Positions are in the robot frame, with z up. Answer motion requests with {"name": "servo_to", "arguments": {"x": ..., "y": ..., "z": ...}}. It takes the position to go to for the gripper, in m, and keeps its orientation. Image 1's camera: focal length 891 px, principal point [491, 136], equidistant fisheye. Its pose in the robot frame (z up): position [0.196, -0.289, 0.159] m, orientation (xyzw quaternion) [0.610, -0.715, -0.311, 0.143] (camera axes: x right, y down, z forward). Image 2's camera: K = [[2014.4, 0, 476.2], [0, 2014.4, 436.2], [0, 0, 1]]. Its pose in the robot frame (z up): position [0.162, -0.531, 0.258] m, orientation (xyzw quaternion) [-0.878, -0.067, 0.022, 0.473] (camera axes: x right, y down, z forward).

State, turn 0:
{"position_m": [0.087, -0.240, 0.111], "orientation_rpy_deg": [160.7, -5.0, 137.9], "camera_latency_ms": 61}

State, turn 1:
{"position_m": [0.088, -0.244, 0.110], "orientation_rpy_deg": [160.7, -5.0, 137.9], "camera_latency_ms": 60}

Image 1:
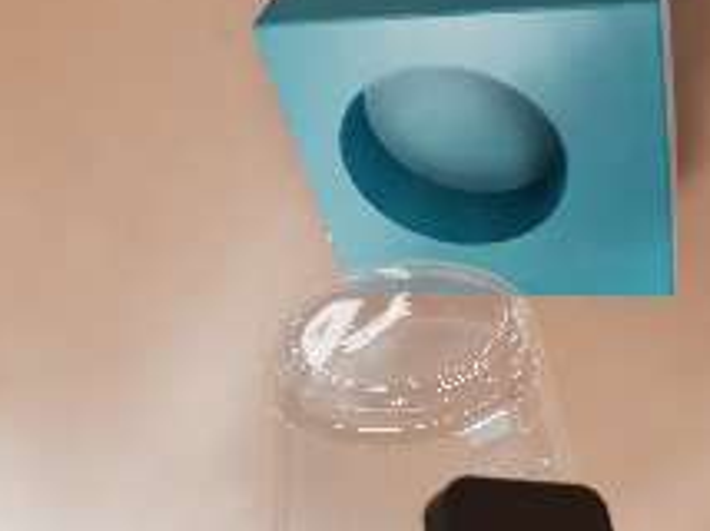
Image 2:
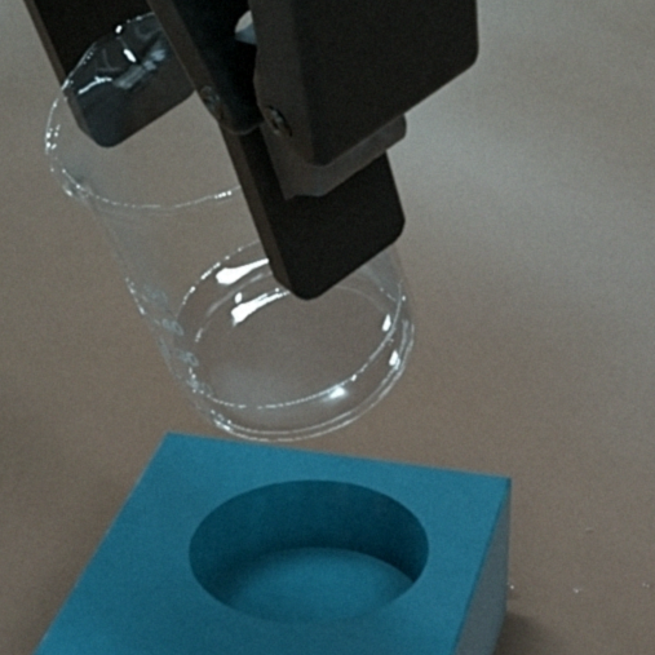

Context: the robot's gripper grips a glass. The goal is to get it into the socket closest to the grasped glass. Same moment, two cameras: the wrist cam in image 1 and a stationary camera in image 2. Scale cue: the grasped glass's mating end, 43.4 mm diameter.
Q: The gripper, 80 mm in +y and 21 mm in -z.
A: {"name": "servo_to", "arguments": {"x": 0.088, "y": -0.164, "z": 0.089}}
